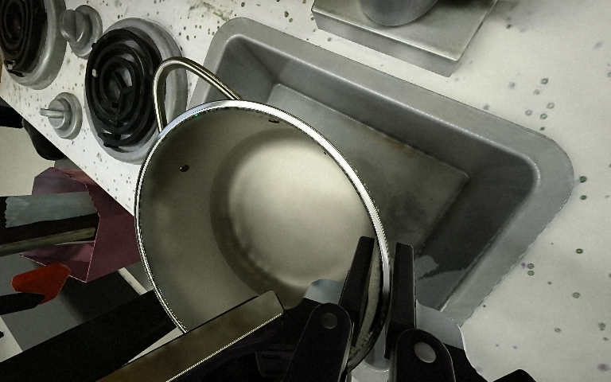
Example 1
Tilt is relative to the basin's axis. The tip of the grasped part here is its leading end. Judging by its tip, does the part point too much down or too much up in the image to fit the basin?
up

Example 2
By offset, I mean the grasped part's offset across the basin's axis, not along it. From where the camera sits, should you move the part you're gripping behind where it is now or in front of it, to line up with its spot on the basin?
In front

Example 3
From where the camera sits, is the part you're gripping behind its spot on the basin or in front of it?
Behind

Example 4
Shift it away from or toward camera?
Toward

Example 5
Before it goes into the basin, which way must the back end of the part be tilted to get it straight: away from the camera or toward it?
The back end must be tilted 4° toward the camera.

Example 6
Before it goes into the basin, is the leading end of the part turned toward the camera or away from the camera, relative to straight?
toward

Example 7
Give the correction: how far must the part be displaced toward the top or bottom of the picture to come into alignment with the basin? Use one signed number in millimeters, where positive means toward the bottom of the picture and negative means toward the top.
-15.2 mm

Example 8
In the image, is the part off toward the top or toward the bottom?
Bottom

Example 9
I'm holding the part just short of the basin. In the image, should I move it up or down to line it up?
up
